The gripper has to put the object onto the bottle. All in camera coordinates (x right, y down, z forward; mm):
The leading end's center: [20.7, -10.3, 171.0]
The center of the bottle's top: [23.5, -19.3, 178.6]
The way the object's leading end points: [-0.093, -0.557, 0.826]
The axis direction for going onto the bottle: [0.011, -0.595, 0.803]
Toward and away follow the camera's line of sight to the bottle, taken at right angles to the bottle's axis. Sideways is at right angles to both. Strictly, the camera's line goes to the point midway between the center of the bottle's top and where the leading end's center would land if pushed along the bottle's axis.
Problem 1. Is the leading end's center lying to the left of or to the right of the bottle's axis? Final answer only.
left
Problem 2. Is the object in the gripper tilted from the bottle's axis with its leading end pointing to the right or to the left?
left
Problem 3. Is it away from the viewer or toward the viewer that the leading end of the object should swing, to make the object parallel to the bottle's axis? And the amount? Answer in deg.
toward, 1 degree
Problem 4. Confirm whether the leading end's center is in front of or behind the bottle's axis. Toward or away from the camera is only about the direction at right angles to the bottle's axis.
behind
